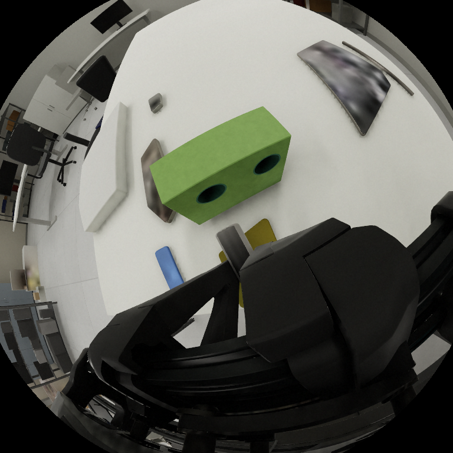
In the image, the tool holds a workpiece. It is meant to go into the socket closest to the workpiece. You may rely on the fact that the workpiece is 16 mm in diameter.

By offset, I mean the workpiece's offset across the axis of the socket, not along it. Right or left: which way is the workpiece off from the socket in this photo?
It's off to the left.
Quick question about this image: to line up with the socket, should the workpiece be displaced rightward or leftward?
It should be displaced rightward.
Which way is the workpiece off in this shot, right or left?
It's off to the left.
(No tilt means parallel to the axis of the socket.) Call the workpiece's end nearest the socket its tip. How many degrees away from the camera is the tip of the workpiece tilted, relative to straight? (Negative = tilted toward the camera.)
-9°
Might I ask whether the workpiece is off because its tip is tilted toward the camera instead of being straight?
Yes
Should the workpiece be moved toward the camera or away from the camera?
away from the camera
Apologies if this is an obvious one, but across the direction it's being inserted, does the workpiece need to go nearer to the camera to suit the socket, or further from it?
further
